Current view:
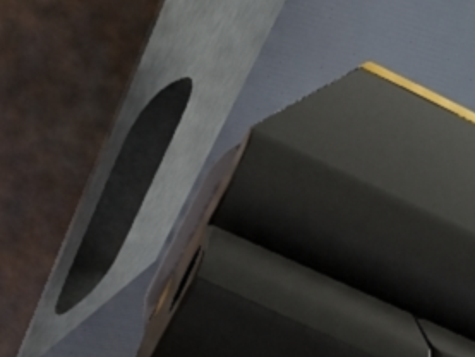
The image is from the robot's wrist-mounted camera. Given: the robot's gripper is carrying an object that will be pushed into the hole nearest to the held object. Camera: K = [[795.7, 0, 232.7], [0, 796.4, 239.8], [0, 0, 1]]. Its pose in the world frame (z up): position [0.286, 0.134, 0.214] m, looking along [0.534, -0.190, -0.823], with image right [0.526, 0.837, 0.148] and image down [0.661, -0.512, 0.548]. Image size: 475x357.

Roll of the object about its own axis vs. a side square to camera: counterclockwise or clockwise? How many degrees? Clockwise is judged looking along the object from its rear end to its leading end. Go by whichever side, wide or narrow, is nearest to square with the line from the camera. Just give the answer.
36° counterclockwise
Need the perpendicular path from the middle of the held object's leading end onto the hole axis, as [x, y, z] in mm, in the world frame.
[-0.5, -2.8, 2.7]
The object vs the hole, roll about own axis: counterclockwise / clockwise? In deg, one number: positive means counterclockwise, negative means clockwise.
+1
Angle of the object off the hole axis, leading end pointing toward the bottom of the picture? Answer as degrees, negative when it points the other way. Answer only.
-1
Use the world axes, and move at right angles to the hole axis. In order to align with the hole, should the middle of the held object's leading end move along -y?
Yes
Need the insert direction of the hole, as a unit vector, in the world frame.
[-0.73, -0.42, -0.55]
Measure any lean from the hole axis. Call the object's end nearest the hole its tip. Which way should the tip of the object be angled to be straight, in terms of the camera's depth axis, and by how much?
Toward the camera, 2°
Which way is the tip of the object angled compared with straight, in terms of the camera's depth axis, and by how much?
Away from the camera, 2°
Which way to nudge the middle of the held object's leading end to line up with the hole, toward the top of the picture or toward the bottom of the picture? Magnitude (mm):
3.4 mm down
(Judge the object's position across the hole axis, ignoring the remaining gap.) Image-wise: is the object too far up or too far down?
Too far up
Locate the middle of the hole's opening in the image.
(121, 203)
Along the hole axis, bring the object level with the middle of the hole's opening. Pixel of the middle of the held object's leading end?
(134, 190)
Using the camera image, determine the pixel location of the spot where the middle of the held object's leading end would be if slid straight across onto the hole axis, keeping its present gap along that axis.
(172, 239)
